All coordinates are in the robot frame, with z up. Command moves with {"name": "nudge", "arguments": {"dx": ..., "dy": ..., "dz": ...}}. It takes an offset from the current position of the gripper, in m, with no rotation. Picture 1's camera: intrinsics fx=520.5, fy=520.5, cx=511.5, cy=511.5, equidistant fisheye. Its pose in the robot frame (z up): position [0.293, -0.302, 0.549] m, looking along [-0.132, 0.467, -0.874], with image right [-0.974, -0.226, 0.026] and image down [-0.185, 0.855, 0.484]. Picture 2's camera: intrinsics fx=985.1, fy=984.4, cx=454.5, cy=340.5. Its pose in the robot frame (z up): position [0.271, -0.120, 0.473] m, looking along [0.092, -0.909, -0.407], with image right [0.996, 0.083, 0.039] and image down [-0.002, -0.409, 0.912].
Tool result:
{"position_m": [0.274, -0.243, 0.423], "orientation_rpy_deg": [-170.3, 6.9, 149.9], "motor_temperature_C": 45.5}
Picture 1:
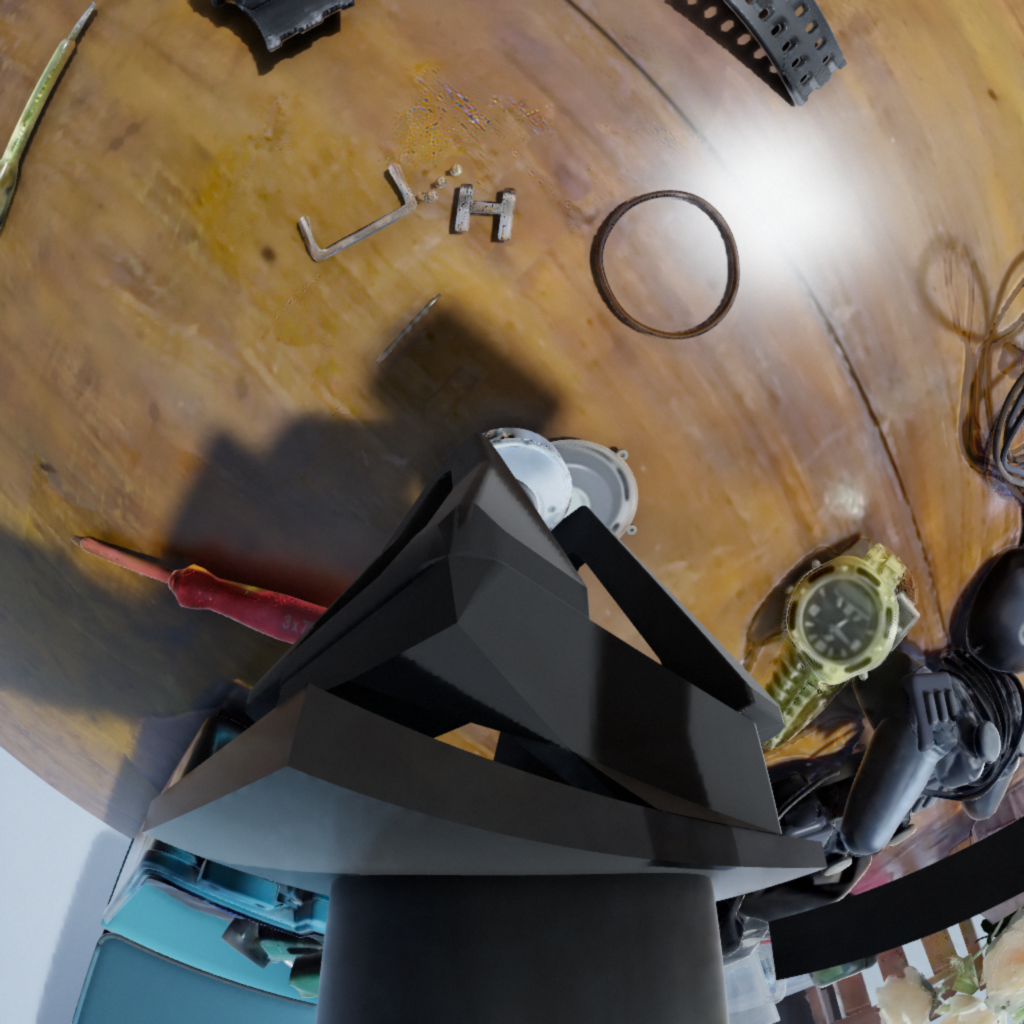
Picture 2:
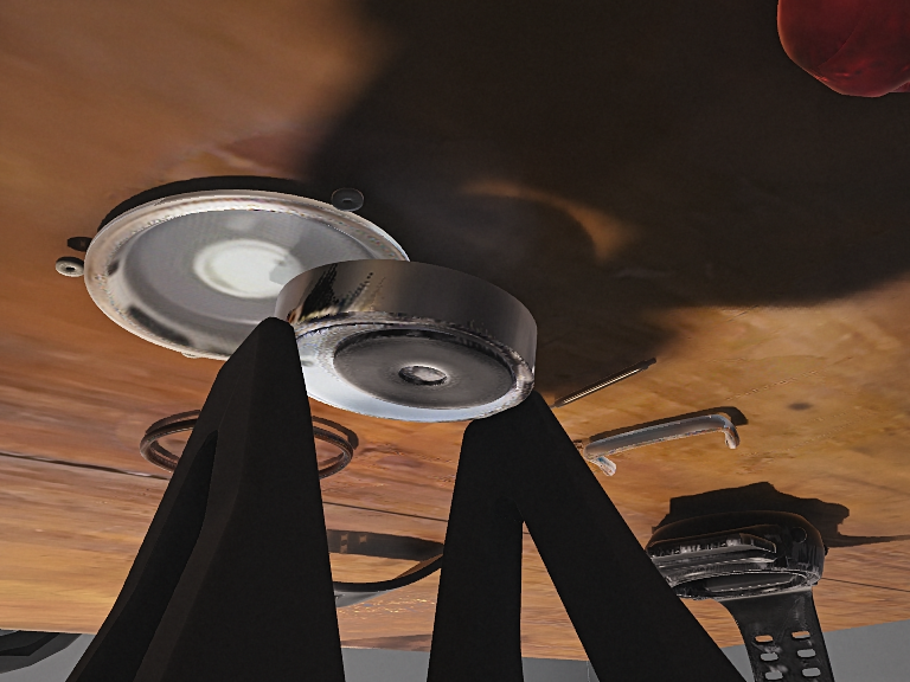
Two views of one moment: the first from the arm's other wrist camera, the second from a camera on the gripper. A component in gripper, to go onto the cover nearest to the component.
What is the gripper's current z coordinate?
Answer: 0.423

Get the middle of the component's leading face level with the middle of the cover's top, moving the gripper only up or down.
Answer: {"name": "nudge", "arguments": {"dx": 0.000, "dy": 0.000, "dz": -0.004}}

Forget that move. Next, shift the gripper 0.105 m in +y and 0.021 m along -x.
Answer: {"name": "nudge", "arguments": {"dx": -0.021, "dy": 0.105, "dz": 0.000}}
